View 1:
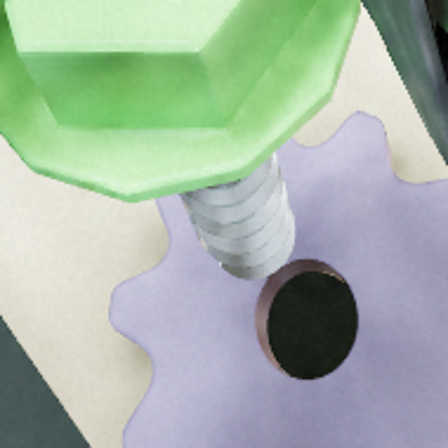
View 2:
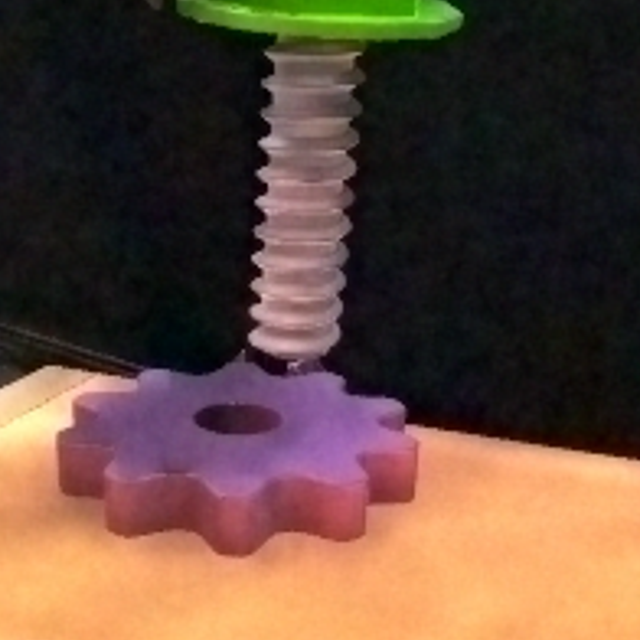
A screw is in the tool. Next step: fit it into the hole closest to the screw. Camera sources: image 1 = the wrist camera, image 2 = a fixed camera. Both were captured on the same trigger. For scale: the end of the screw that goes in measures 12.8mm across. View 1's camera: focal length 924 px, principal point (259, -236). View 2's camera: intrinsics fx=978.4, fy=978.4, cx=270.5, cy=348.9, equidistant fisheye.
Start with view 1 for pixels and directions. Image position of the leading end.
(252, 233)

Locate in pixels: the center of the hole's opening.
(305, 317)

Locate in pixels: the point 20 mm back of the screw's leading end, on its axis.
(225, 155)

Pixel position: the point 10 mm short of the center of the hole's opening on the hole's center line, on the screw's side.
(292, 305)

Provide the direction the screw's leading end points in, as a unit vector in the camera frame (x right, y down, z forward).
[0.14, 0.75, 0.64]

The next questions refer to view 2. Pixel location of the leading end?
(288, 347)

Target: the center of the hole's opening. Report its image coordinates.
(238, 417)

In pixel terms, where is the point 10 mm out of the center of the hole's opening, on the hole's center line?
(239, 353)

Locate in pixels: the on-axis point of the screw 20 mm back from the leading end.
(297, 212)

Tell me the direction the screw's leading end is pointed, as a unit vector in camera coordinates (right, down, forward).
[-0.06, 0.87, 0.48]

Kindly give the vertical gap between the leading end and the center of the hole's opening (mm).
12.8

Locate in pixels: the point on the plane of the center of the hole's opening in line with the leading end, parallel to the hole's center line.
(285, 432)

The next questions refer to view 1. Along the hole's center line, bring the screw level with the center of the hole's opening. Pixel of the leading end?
(272, 253)

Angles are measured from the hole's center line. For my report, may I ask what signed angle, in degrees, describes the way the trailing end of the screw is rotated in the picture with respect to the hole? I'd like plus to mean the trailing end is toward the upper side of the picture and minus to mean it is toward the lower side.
+11.5°

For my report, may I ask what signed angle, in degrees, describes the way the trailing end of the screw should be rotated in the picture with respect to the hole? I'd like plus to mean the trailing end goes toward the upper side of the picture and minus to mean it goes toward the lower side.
-11.5°

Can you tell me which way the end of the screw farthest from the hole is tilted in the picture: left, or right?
Right

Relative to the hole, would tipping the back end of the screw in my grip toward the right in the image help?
No

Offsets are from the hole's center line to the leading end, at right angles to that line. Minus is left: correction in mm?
4.3 mm

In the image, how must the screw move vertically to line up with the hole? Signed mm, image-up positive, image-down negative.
-7.5 mm

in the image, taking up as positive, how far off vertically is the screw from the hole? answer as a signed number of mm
+7.5 mm

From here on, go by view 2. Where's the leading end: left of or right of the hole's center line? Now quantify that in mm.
6.9 mm right

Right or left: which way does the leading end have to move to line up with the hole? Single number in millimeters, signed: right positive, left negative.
-6.9
